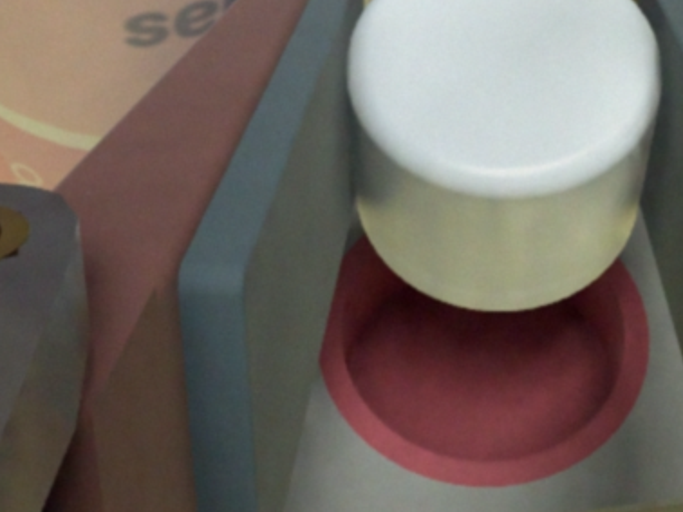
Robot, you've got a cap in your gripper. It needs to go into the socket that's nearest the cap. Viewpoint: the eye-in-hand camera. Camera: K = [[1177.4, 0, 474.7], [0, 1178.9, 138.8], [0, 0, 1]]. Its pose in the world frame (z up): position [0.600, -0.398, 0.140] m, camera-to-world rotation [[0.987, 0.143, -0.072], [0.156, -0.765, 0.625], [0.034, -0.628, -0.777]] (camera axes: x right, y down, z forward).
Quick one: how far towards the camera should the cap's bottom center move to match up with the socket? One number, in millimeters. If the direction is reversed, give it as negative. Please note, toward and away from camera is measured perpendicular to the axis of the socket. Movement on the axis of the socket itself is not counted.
+1.7
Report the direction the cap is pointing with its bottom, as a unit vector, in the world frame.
[0.01, 0.08, -1.00]
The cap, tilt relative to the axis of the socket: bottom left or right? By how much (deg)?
Right, 1 degree
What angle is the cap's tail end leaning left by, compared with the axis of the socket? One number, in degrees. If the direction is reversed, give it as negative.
+1
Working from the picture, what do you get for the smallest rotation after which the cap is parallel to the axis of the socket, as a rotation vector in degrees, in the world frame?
[-4, 0, 0]
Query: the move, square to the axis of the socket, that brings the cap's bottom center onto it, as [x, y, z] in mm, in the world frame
[-0.1, -1.7, 0.0]
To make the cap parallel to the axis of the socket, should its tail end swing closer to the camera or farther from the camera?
Farther
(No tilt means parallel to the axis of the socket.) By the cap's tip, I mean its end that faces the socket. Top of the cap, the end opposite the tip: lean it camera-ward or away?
Away
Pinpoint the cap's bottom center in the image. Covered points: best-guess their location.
(497, 185)
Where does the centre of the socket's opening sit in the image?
(483, 327)
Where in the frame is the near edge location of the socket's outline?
(472, 461)
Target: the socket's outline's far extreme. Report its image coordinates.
(492, 211)
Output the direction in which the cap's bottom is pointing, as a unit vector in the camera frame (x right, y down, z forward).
[-0.01, 0.57, 0.82]
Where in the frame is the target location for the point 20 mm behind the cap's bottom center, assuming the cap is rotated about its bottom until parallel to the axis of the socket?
(509, 37)
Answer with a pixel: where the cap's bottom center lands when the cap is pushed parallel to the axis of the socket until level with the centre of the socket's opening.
(486, 313)
